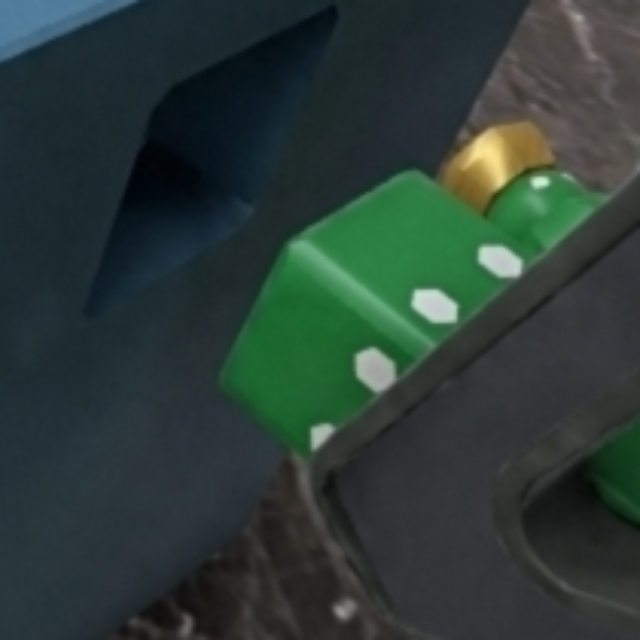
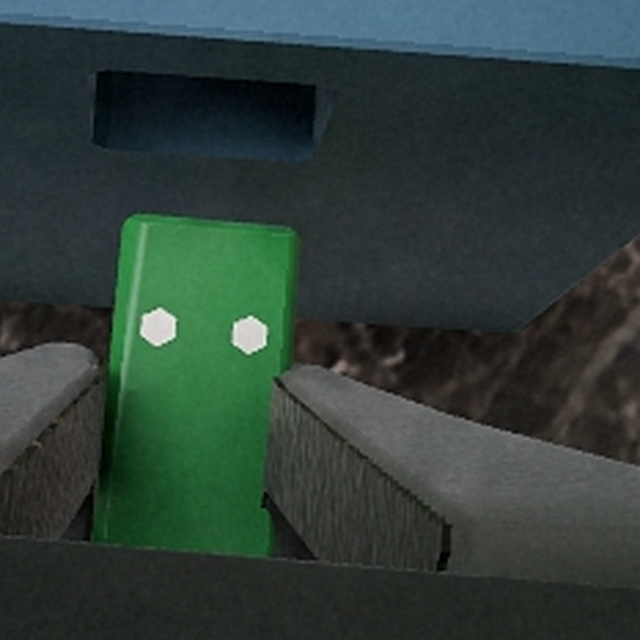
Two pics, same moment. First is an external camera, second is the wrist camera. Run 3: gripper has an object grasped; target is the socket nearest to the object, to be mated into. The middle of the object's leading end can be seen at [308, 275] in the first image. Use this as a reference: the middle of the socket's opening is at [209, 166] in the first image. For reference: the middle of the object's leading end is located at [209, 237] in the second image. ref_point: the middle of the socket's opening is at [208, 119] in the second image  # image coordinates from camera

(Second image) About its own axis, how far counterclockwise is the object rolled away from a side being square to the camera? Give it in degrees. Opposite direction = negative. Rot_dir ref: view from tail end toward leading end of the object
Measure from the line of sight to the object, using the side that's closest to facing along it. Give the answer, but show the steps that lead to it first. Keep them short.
Across its leading end, its midline runs from [124, 230] to [294, 245]
Square to the camera, that would run from [124, 230] to [294, 244]
So it's rolled about 1° clockwise
=> -1

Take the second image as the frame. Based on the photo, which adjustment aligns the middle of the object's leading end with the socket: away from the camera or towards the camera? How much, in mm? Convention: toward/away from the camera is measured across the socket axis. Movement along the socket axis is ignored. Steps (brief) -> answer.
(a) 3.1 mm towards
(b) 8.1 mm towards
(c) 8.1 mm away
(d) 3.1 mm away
The second image: leading end at [209, 237], socket at [208, 119]
The first image: leading end at [308, 275], socket at [209, 166]
Let g be the gap along the axis, d the offset away from the second image's camera, and s the offset to the right in the second image
s ≈ 0.6 mm
In the second image it looks 9.7 mm out along the axis: 0.94 g + 0.33 d = 9.7
In the first image it looks 2.0 mm across the axis (down is positive): 0.76 d - 0.65 s = 2.0
Solving: g = 9.2 mm, d = 3.1 mm
=> a

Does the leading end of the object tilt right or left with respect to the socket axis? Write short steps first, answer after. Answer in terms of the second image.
Leading end at [209, 237]
20 mm back along its center line: [189, 483]
If it were straight, that would be at [196, 482]
The difference has a component of 6.9 px left
At about 12.68 px/mm, that's 6.9 / 12.68 = 0.5 mm
Its tail end leans asin(0.5 / 20) = 1° that way, so its leading end points right
=> right
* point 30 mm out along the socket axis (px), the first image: [604, 447]
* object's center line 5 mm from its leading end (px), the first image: [367, 322]
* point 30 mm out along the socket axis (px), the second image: [188, 488]
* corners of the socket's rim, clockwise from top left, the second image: [88, 68], [342, 86], [311, 163], [91, 148]
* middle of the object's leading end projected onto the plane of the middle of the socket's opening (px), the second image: [215, 132]
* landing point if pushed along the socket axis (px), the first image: [202, 198]
